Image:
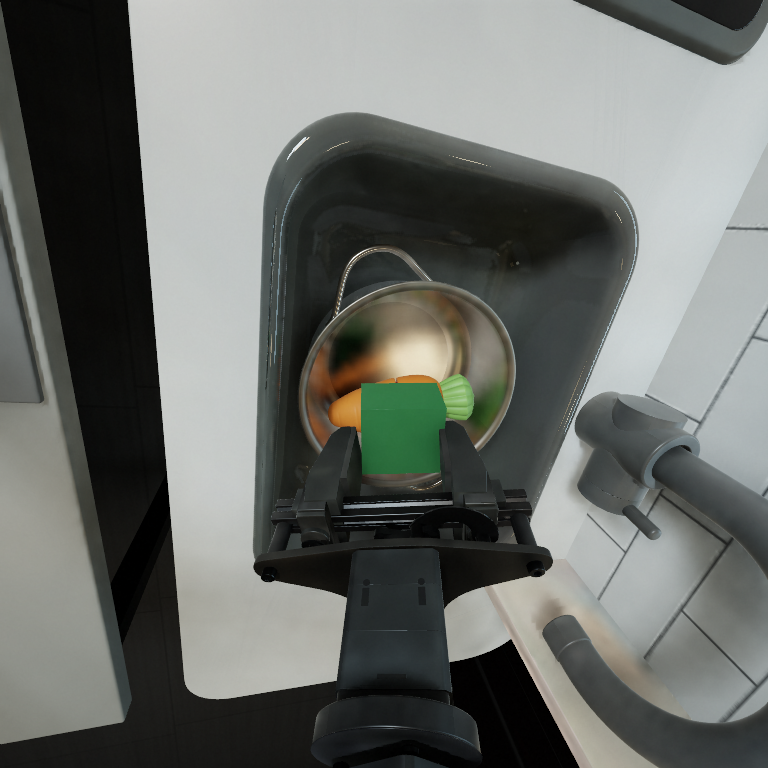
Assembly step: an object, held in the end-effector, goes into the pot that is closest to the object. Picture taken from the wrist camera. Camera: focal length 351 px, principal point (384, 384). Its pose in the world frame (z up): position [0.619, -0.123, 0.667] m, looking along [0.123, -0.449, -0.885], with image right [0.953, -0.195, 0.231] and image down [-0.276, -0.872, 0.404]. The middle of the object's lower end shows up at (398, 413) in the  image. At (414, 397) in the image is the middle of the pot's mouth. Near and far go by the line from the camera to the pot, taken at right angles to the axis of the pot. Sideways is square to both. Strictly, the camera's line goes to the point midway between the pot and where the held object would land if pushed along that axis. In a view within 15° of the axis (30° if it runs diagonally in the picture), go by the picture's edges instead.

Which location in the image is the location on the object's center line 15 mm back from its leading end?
(400, 429)
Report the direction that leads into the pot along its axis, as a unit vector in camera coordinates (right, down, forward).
[-0.23, -0.40, 0.89]
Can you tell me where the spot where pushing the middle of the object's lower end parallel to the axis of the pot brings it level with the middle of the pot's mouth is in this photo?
(395, 409)
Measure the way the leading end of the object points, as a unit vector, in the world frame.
[0.19, 0.00, -0.98]
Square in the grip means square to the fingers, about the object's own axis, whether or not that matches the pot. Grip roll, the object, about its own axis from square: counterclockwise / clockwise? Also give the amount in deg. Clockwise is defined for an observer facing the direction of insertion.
Clockwise, 7 degrees
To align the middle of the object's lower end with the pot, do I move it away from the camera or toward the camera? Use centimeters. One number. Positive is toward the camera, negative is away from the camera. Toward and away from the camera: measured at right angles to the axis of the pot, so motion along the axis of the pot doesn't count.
0.06
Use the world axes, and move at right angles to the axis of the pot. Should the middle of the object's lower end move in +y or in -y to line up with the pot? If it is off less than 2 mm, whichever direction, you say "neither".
+y
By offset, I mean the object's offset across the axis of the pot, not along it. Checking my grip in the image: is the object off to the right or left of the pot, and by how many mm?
Left, 11.9 mm
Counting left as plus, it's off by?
11.9 mm
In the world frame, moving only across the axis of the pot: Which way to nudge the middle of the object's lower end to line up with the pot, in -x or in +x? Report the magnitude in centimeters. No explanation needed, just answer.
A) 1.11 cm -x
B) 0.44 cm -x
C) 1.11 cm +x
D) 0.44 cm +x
C
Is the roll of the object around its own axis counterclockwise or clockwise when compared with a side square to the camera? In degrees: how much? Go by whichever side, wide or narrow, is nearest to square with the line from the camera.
Clockwise, 9 degrees
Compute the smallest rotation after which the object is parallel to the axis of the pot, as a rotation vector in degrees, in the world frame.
[0, 11, 0]
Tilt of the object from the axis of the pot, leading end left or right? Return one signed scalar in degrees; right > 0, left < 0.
10
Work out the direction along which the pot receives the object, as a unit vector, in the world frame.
[0.00, 0.00, -1.00]
